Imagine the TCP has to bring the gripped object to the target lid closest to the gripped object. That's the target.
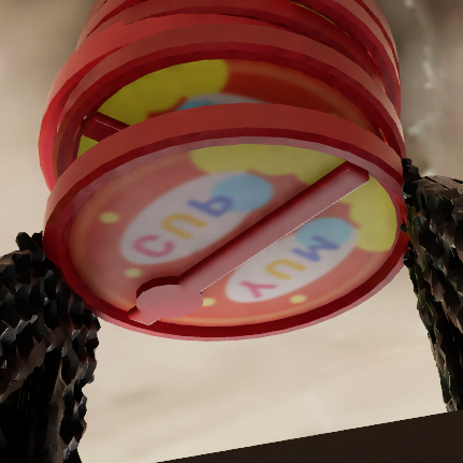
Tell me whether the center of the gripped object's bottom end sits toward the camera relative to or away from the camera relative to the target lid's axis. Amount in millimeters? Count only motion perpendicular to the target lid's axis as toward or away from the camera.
0.0 mm

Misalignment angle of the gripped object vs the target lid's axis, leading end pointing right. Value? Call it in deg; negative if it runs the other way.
-5

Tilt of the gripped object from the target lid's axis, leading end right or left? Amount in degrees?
Left, 5°

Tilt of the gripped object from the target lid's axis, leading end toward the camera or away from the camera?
Toward

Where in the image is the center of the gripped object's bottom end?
(235, 229)

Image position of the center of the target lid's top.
(233, 187)

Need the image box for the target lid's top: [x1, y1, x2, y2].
[52, 45, 408, 291]

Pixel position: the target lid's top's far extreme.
(231, 292)

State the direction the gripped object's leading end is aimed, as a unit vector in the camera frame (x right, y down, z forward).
[-0.13, -0.82, 0.56]

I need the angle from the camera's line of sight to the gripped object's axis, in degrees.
55°

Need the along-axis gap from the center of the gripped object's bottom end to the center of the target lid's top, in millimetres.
7.8 mm

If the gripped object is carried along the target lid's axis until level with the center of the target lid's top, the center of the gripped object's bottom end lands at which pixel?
(236, 187)
